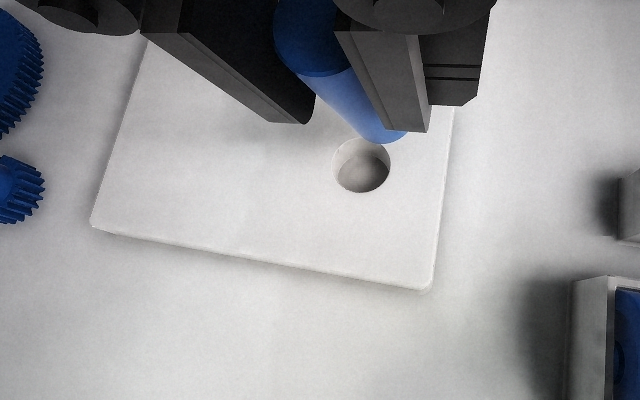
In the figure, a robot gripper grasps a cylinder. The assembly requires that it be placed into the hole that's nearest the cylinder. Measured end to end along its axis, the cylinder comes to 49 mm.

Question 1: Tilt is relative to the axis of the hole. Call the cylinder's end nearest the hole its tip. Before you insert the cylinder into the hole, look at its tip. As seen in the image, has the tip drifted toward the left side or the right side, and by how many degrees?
The right side, 10 degrees
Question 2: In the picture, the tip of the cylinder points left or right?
right
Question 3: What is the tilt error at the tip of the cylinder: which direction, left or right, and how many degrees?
Right, 10°
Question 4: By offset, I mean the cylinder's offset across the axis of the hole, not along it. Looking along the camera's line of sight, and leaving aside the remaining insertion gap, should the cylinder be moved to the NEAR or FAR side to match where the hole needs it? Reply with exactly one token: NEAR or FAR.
NEAR
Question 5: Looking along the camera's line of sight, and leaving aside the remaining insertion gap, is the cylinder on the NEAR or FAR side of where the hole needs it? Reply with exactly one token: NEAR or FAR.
FAR
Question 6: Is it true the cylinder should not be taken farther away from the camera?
Yes
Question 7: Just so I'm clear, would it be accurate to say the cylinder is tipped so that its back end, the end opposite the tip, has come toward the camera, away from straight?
Yes
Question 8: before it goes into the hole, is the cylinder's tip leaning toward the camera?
no
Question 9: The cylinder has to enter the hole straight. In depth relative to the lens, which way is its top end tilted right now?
Toward the lens
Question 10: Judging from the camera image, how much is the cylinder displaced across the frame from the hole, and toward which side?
7.5 mm toward the right
